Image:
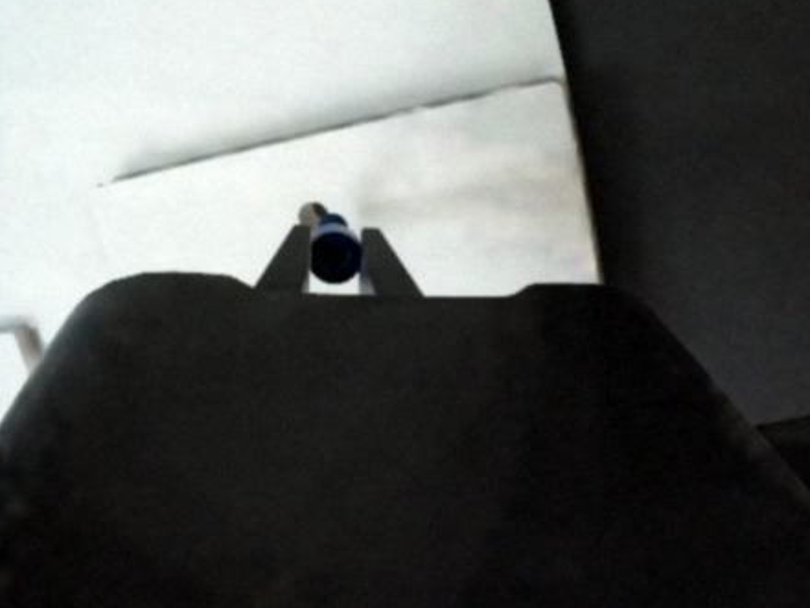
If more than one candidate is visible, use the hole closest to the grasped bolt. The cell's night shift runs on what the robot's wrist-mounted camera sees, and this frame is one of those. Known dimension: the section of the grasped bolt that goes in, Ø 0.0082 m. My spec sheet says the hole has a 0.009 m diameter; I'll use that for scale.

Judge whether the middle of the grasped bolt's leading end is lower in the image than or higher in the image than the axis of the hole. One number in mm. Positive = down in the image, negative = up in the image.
0.4
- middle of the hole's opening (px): (313, 217)
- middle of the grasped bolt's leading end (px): (332, 227)
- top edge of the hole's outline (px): (313, 202)
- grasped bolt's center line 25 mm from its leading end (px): (333, 253)
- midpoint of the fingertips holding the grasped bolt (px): (329, 241)
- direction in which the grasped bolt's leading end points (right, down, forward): [-0.06, -0.13, 0.99]
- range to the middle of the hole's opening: 18.6 cm
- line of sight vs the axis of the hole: 22°
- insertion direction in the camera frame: [0.21, -0.15, 0.96]
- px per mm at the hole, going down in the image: 3.4
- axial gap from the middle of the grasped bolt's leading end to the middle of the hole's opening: 7.8 mm
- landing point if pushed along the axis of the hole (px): (340, 220)
